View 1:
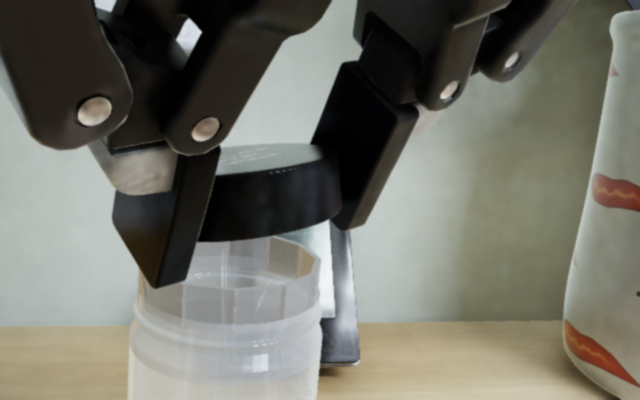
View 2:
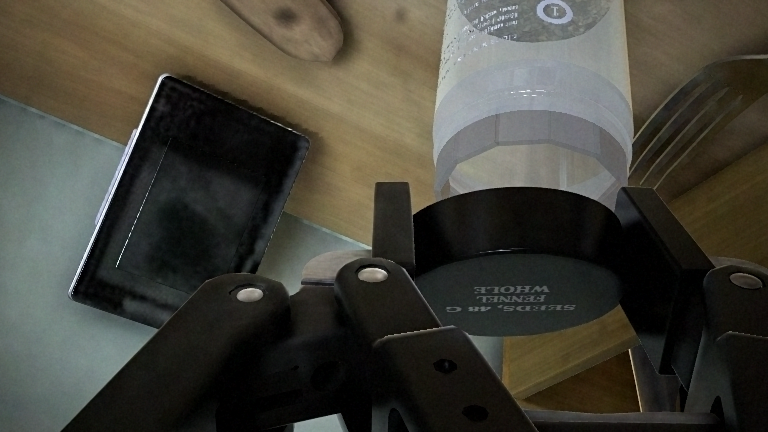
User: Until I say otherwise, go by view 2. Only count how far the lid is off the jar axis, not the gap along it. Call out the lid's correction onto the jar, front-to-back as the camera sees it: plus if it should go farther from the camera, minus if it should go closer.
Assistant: -2.4 mm
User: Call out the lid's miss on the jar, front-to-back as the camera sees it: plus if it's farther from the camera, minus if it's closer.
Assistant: +2.4 mm
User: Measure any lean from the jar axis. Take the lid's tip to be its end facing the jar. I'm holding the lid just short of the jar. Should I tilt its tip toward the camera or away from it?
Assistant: Away from the camera.
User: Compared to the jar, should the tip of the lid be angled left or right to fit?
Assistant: Right.
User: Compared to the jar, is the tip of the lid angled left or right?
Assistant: Left.
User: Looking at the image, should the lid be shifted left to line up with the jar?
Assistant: No
